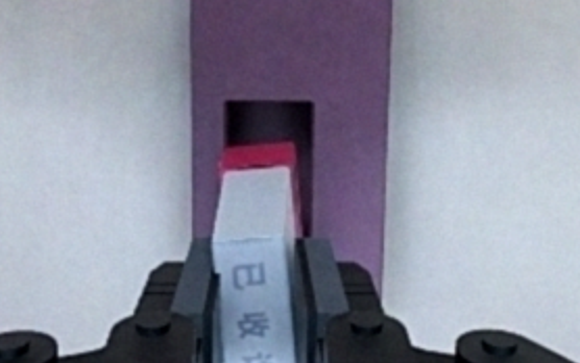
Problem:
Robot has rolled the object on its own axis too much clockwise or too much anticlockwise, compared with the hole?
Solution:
anticlockwise
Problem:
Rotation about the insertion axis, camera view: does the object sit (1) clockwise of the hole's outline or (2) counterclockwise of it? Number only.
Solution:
2
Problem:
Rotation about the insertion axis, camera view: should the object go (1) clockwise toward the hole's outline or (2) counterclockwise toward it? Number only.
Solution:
1
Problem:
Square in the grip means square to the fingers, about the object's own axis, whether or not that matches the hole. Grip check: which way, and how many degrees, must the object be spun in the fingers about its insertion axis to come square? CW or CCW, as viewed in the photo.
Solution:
CW 6°
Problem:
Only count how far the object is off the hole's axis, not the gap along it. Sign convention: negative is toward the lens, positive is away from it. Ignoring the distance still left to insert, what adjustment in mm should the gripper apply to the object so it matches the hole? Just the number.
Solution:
-7.1
